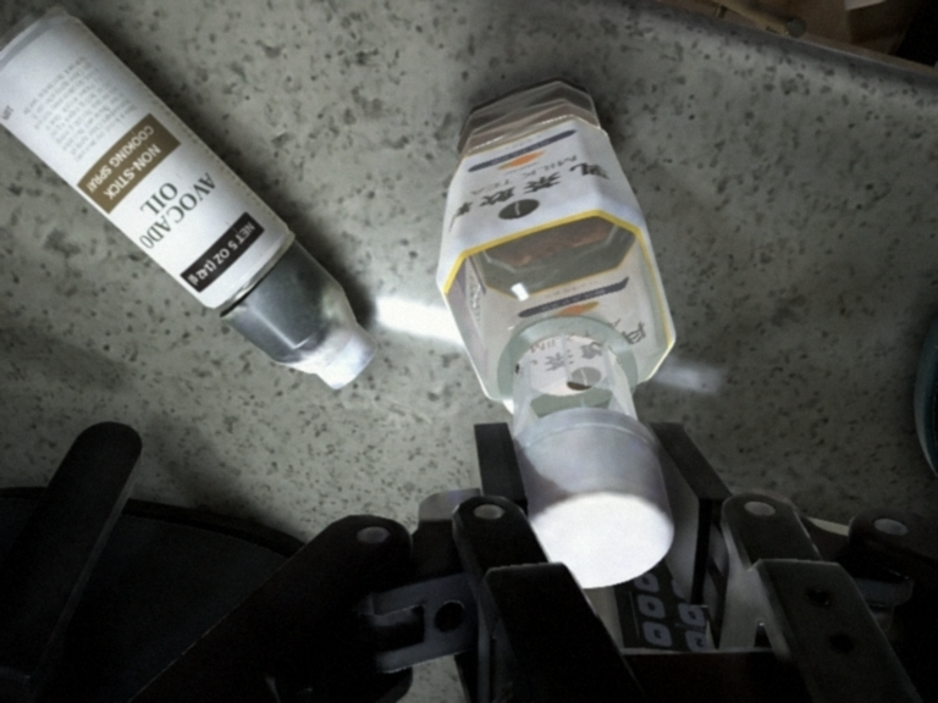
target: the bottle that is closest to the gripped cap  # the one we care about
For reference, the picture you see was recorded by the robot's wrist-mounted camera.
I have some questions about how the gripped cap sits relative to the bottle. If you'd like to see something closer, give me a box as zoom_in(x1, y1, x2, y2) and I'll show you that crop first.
zoom_in(460, 310, 710, 560)
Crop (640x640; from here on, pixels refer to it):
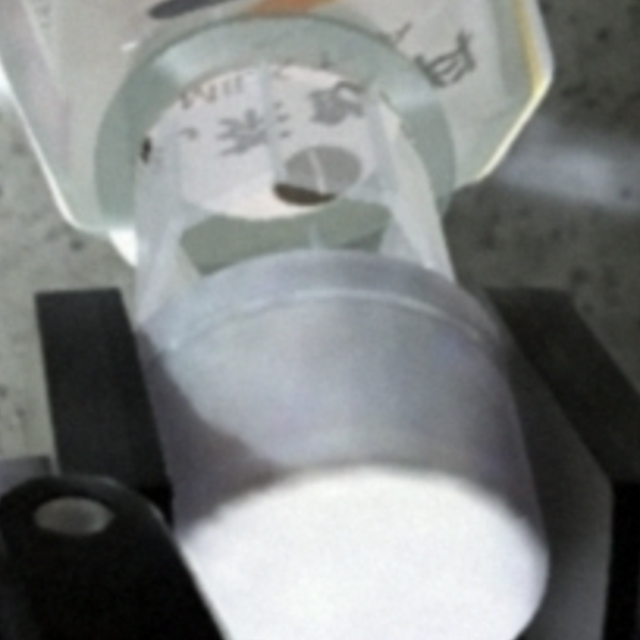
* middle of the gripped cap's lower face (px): [306, 378]
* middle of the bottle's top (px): [294, 302]
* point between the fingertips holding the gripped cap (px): [290, 393]
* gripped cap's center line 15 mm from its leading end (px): [332, 528]
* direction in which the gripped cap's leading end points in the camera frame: [-0.03, -0.67, 0.74]
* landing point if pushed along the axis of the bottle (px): [300, 334]
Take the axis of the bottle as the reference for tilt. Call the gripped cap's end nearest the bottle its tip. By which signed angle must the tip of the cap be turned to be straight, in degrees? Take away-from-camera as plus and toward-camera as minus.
+12.2°
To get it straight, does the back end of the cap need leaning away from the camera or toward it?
Toward the camera
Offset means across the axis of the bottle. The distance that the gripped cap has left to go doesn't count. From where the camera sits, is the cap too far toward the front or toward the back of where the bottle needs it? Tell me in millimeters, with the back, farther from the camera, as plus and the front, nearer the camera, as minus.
+3.4 mm
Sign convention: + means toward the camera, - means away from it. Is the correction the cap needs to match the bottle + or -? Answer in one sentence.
The correction is +.
